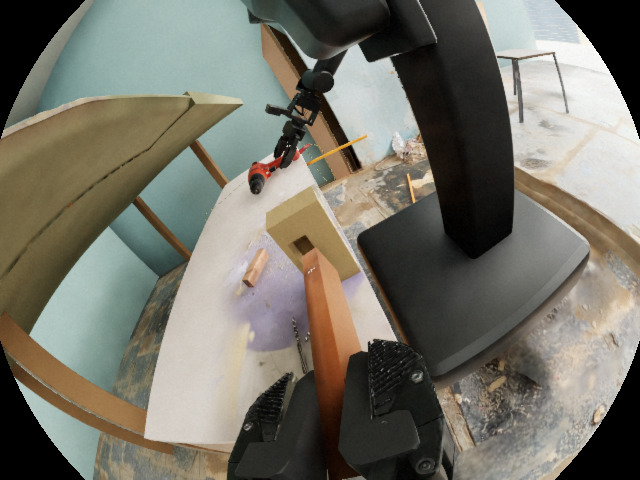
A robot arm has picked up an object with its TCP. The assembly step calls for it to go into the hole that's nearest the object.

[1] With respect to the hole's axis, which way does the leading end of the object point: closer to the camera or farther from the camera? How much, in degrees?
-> farther, 7°
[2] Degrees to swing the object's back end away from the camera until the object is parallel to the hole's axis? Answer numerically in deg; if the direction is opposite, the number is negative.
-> +7
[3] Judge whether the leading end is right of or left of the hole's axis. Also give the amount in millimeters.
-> right, 11.1 mm
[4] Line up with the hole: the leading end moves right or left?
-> left
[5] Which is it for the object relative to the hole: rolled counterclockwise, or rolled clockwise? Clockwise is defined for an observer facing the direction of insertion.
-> counterclockwise
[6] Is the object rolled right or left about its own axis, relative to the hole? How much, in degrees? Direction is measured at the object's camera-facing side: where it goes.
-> left, 7°
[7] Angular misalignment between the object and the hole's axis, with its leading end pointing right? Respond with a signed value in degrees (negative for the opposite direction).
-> +3
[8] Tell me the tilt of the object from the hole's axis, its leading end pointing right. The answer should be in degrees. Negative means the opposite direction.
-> +3
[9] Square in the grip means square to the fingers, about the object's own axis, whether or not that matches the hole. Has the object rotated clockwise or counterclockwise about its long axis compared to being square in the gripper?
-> counterclockwise
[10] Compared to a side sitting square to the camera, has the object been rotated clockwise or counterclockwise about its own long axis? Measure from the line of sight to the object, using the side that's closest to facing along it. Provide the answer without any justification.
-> counterclockwise
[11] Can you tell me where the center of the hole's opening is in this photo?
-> (306, 253)
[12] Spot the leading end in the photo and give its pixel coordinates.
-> (320, 264)
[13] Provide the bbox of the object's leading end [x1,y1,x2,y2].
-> [301, 246, 337, 280]
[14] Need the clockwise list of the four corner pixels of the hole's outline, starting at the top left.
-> (287, 245), (305, 234), (324, 261), (307, 270)
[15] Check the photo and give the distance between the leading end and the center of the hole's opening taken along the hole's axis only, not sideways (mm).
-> 21.1 mm
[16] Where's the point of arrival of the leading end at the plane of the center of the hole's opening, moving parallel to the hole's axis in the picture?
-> (316, 252)
